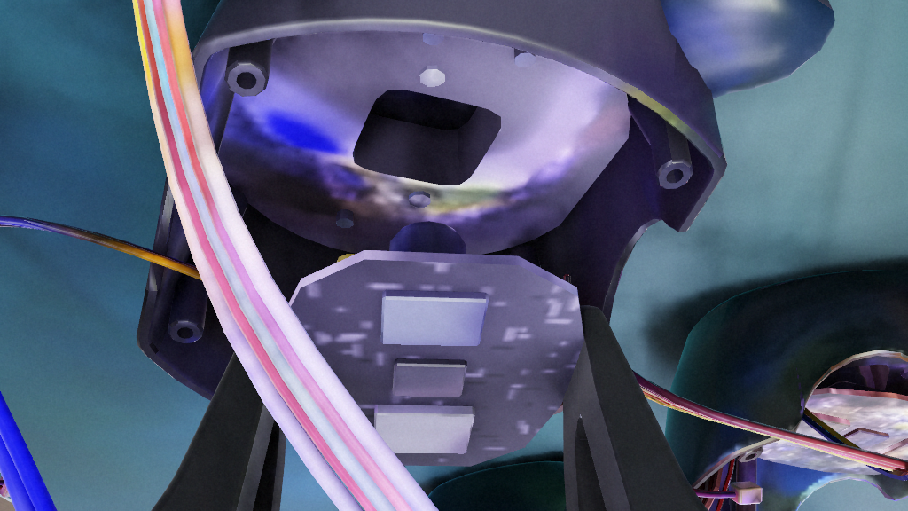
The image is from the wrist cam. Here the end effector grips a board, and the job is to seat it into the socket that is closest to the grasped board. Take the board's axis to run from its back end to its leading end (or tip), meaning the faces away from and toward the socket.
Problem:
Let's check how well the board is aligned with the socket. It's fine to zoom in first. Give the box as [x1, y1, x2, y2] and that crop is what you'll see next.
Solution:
[210, 0, 650, 440]
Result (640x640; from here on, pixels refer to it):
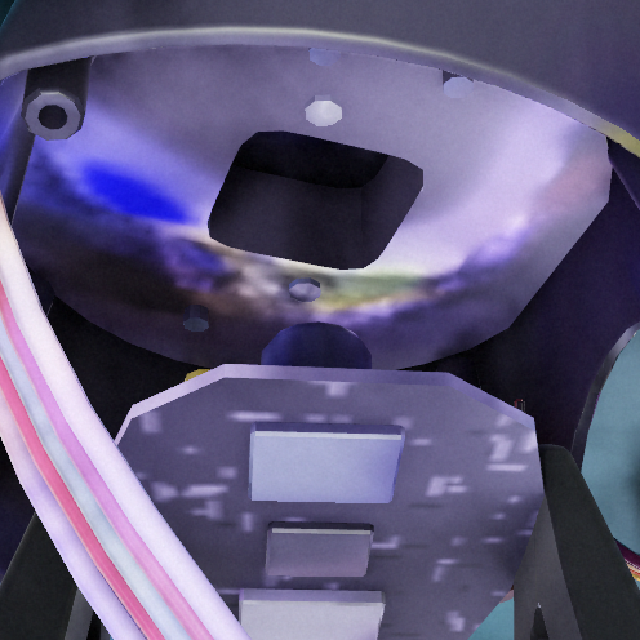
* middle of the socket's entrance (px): (313, 204)
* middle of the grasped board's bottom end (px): (315, 348)
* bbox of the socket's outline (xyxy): [197, 121, 437, 276]
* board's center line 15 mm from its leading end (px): (316, 469)
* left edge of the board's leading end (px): (260, 348)
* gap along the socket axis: 16 mm
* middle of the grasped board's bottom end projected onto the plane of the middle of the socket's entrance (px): (315, 231)
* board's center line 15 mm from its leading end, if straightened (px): (316, 469)
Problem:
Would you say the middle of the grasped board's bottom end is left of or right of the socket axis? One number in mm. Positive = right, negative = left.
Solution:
0
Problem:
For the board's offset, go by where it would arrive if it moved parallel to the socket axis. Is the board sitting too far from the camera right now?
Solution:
Yes
